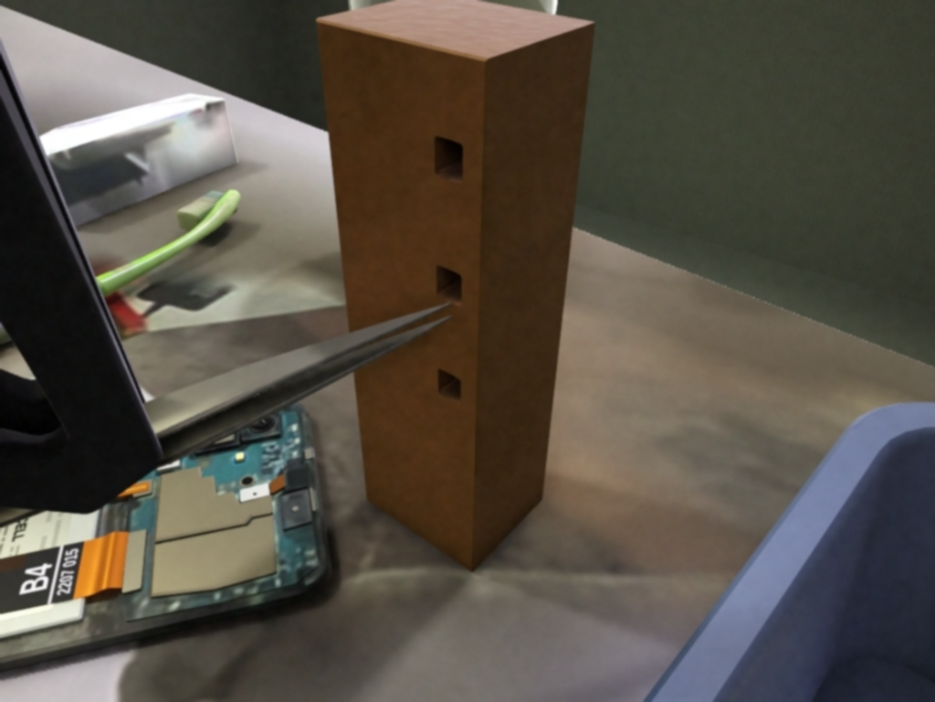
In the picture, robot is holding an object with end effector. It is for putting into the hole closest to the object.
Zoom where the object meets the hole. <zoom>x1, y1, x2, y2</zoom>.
<zoom>300, 180, 530, 410</zoom>
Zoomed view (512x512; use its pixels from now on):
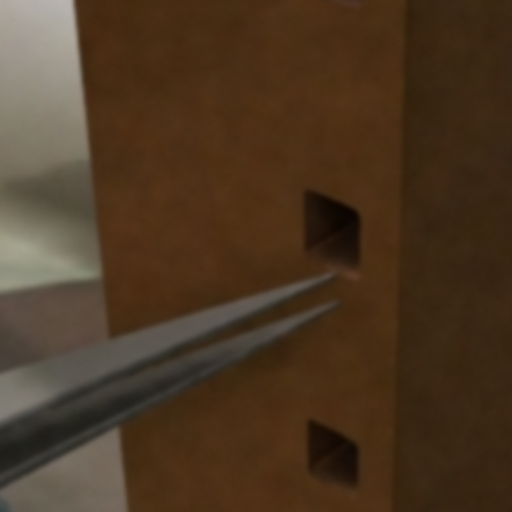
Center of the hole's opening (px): [331, 235]
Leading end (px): [337, 288]
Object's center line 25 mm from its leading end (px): [64, 402]
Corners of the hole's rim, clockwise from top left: [303, 186], [360, 210], [359, 283], [304, 258]
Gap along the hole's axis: 1 mm
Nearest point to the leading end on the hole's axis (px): [327, 238]
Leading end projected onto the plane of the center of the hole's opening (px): [341, 286]
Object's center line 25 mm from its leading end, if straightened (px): [124, 429]
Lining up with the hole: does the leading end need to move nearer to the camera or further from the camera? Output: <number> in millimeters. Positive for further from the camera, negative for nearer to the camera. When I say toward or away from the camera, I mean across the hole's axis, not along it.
-3
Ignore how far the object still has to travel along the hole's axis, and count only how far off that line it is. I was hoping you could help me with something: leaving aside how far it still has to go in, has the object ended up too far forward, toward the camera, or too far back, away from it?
back
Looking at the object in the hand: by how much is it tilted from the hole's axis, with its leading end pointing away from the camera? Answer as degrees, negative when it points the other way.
-21
